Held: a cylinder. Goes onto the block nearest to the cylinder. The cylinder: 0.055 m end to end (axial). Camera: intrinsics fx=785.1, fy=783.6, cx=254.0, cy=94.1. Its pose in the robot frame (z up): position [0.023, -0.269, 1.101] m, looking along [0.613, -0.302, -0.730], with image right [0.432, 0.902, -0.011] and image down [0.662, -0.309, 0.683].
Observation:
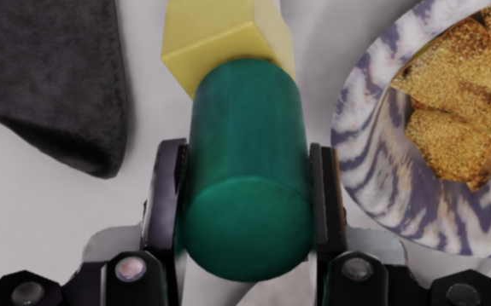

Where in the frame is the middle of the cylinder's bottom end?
(247, 105)
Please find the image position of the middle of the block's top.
(229, 76)
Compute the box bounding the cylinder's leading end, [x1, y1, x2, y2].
[193, 57, 301, 150]
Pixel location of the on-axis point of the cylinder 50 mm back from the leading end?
(245, 214)
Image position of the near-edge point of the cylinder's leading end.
(249, 56)
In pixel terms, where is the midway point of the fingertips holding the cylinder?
(249, 173)
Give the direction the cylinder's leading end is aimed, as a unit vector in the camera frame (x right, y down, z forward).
[0.00, -0.49, 0.87]
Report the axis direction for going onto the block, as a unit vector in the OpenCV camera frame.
[0.01, -0.68, 0.73]
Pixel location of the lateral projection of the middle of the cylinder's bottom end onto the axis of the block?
(228, 93)
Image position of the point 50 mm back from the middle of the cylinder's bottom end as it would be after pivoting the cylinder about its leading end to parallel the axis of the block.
(243, 251)
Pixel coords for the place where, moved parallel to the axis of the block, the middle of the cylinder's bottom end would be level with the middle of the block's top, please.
(247, 88)
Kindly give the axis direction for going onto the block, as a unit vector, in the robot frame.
[0.00, 0.00, -1.00]
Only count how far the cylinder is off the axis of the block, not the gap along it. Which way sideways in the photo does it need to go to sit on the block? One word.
left
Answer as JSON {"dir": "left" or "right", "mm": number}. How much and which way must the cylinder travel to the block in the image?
{"dir": "left", "mm": 5}
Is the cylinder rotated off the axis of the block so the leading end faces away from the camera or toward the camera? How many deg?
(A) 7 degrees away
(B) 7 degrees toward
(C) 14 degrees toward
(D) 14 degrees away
D
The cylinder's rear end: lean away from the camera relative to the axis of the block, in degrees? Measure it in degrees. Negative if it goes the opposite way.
-14
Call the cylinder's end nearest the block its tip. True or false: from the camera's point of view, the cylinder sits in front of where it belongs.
False
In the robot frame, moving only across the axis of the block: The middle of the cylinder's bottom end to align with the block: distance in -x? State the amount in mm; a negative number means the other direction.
6
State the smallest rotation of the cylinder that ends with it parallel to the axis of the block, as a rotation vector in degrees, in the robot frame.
[7, 12, 0]
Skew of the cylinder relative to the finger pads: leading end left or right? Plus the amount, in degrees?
Left, 1 degree
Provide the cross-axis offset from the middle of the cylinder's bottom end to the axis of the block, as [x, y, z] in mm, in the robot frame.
[-6.3, -2.6, 0.0]
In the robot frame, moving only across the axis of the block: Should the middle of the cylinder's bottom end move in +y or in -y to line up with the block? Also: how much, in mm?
-y, 3 mm
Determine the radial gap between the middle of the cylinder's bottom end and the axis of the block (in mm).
7 mm
